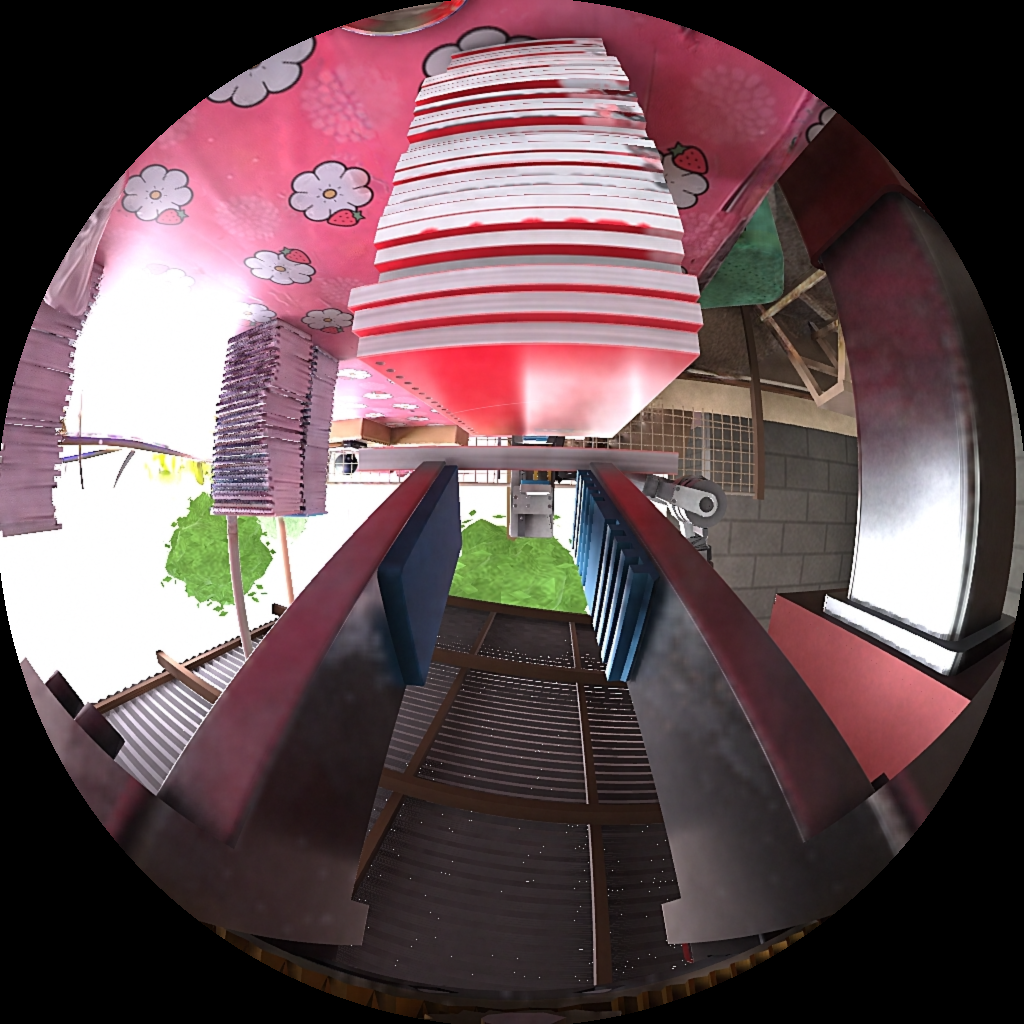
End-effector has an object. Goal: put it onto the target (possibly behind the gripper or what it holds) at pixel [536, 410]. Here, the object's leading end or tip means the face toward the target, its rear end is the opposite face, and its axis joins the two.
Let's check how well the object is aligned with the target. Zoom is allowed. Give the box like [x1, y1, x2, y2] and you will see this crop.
[280, 90, 870, 680]
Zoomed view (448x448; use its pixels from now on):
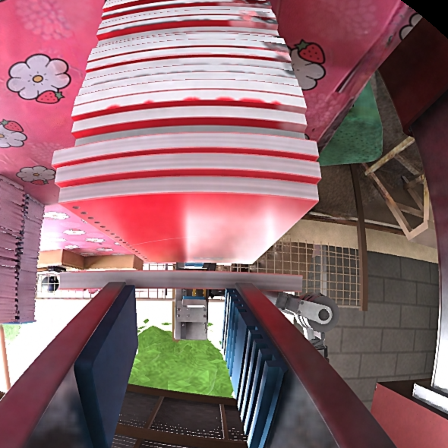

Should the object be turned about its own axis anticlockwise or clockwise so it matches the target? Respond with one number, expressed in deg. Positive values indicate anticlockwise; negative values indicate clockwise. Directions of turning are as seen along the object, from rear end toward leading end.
7

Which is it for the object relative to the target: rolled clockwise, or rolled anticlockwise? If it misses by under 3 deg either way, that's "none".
Clockwise

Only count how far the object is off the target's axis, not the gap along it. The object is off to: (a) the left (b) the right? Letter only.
a

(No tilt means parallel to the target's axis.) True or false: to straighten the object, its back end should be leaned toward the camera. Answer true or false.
true

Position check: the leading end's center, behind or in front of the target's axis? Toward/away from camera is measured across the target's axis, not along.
Behind
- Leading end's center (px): (179, 273)
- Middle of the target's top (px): (194, 243)
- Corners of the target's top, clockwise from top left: (56, 203), (320, 201), (252, 264), (145, 262)
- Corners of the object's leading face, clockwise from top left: (59, 272), (302, 275), (229, 276), (127, 275)
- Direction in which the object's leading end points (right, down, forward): [0.01, -0.99, -0.16]
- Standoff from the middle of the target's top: 15.1 mm
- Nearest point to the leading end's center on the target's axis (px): (194, 271)
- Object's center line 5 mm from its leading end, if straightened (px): (179, 282)
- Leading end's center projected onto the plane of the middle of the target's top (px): (180, 246)
